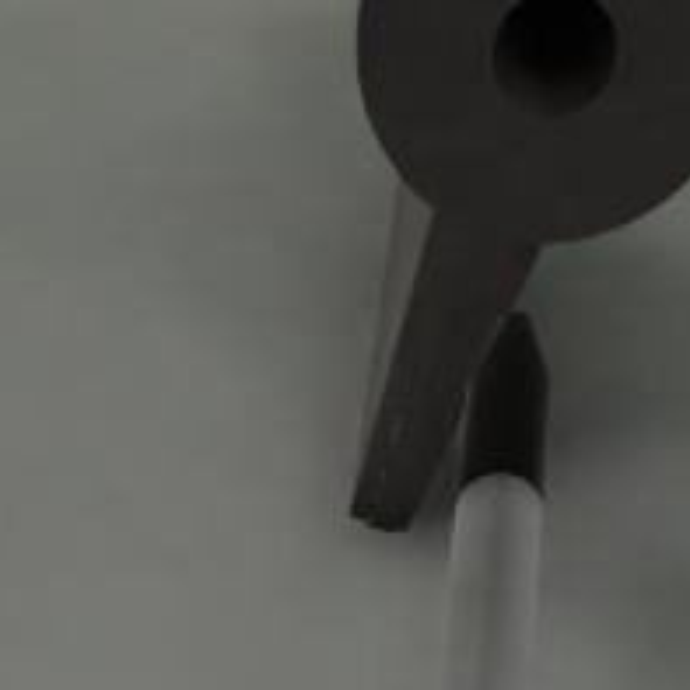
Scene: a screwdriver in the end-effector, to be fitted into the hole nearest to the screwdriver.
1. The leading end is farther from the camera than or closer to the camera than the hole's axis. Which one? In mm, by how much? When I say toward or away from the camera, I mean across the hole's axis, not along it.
7.1 mm farther
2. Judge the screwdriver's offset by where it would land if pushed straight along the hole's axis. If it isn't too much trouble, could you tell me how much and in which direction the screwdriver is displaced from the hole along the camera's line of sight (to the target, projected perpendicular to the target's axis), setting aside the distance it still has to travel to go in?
7.1 mm away from the camera
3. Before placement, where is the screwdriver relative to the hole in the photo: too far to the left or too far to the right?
It's too far to the left.
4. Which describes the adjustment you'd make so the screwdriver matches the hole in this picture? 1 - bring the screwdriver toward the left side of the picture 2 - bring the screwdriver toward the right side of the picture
2
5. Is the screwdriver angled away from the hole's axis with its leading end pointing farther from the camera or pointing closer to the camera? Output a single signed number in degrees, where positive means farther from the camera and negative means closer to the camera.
+1
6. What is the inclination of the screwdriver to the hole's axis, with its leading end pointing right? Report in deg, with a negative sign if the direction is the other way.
0
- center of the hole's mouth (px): (554, 53)
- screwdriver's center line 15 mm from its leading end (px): (498, 511)
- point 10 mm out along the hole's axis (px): (543, 168)
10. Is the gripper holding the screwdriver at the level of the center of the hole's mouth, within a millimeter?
no
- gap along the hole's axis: 11.9 mm
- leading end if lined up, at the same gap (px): (541, 192)
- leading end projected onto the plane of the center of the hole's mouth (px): (529, 185)
